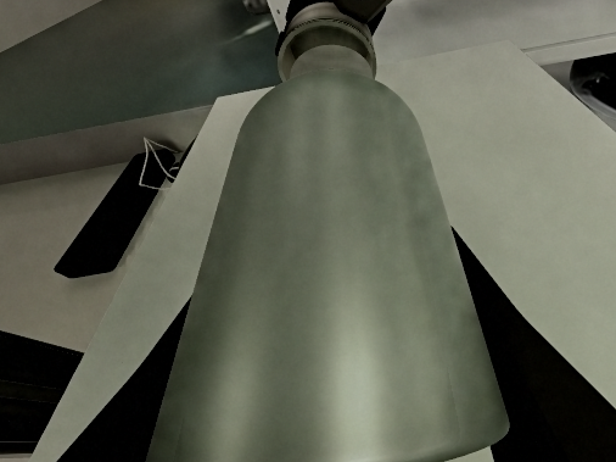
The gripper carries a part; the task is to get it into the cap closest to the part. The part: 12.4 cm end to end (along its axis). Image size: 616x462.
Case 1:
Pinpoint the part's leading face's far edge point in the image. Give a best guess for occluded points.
[329, 110]
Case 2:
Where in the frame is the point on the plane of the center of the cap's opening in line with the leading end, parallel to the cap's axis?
[332, 74]
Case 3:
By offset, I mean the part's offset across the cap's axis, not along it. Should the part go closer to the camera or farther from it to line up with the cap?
Closer
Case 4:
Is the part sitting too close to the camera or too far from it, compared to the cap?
Too far
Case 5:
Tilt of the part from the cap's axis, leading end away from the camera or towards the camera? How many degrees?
Towards, 6°
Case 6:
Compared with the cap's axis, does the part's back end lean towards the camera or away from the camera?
Away
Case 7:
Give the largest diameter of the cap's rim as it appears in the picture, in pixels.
91 px
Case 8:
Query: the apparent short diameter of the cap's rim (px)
79 px
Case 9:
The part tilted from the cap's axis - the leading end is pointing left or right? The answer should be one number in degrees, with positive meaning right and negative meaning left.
-3
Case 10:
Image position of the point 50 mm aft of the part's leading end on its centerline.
[333, 161]
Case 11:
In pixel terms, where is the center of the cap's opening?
[328, 69]
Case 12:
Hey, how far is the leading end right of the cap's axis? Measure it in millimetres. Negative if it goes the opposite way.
2
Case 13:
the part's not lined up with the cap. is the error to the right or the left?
to the right
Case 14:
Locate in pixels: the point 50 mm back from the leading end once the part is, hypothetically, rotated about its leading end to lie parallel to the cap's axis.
[328, 152]
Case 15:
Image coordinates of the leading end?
[332, 81]
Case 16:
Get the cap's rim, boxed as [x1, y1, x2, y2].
[281, 25, 372, 105]
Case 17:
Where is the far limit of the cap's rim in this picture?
[325, 105]
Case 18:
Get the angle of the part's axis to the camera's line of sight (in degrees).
38°
